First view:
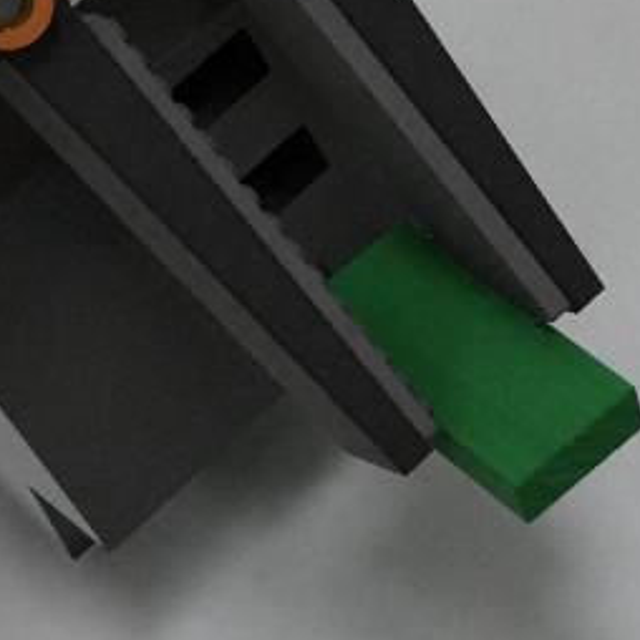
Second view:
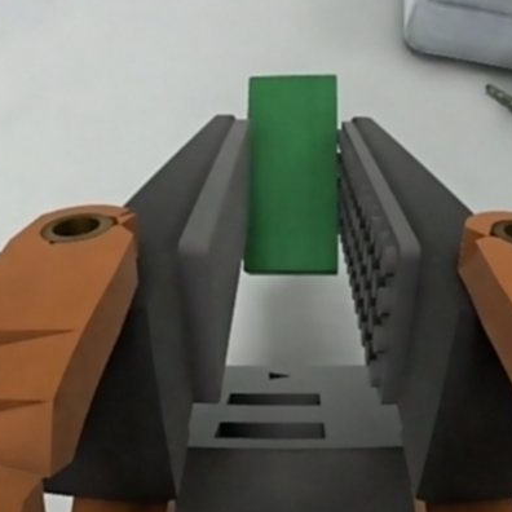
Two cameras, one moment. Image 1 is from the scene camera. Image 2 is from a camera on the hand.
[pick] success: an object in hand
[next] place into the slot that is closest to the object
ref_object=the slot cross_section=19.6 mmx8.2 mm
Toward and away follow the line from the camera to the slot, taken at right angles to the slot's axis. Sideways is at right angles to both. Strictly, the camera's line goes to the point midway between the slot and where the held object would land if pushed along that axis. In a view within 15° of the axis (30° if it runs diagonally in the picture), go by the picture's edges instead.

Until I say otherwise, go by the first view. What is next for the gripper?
Tilt the object's rear end 5° up in the image and 10° closer to the camera, pivoting on its leading end. Roll it 5° counterclockwise, as seen from its rear end. Shift the object 3.5 mm up in the image and 1.4 mm farther from the camera. Then slide it straight in.
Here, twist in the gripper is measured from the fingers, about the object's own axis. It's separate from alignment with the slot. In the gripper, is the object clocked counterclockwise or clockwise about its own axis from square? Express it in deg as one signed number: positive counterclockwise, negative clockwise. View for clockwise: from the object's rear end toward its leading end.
-6
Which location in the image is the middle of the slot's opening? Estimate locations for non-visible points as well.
x=263, y=193
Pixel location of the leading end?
x=355, y=281
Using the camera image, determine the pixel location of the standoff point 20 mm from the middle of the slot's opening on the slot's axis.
x=347, y=244
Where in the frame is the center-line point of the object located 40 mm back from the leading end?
x=568, y=445
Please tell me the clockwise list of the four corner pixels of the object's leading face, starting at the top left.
x=289, y=308, x=404, y=215, x=419, y=255, x=305, y=346
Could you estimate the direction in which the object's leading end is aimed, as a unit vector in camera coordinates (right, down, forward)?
[-0.60, -0.47, 0.65]
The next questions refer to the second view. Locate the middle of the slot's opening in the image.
x=273, y=399
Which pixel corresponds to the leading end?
x=291, y=274
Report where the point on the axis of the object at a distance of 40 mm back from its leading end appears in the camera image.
x=293, y=91
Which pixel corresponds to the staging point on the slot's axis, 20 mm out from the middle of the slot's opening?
x=273, y=306
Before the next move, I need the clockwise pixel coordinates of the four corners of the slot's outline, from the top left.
x=229, y=392, x=319, y=393, x=321, y=405, x=225, y=405
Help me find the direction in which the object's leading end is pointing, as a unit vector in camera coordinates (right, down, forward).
[-0.01, 1.00, -0.10]
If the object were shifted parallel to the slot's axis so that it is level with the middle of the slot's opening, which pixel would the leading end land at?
x=291, y=399
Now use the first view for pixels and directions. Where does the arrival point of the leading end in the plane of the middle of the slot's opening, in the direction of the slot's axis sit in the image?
x=242, y=211
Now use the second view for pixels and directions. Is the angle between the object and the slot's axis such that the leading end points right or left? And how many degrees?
Left, 1°
